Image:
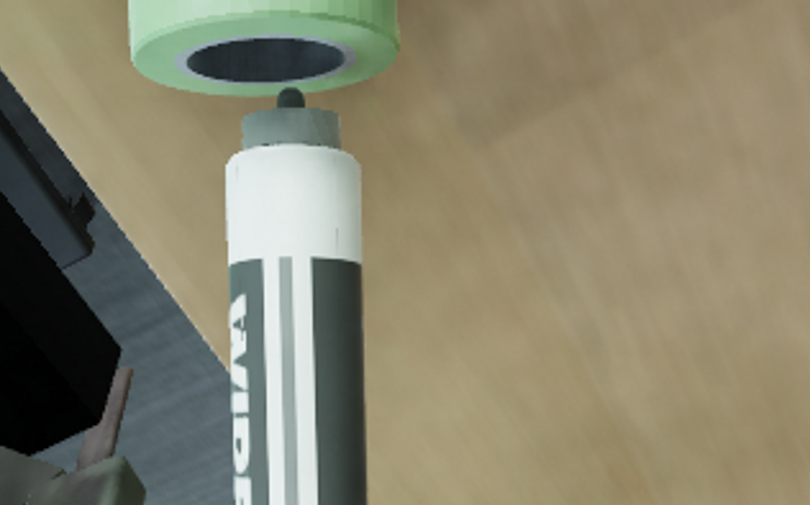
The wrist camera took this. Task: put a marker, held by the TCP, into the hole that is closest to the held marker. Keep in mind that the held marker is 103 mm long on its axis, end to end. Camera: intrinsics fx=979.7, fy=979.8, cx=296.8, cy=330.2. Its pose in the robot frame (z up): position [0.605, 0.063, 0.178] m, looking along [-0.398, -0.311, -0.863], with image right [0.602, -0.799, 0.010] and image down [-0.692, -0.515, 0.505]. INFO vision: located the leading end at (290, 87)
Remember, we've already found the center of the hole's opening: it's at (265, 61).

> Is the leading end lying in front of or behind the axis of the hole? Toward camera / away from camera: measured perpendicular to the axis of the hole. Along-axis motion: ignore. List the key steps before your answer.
Leading end at (290, 87), hole at (265, 61)
Gap along the axis ≈ 2.3 mm
Pushed straight in, it lands at (289, 69)
Its miss has a component of 8.8 px away from the viewer
Scale that way ≈ 2.22 px/mm
Offset = 8.8 / 2.22 = 4.0 mm
Answer: behind
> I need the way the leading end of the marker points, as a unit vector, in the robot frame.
[0.67, 0.53, -0.53]
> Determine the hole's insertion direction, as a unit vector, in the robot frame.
[0.66, 0.54, -0.52]
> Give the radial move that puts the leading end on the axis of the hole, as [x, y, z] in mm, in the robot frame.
[-0.3, 3.7, 3.4]
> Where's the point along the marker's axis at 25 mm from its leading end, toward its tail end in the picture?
(295, 274)
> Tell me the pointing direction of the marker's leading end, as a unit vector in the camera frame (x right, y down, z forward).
[-0.02, -1.00, 0.03]
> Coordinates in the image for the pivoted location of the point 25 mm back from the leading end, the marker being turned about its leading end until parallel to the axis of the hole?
(297, 274)
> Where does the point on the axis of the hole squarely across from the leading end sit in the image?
(266, 79)
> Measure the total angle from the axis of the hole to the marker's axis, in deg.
1
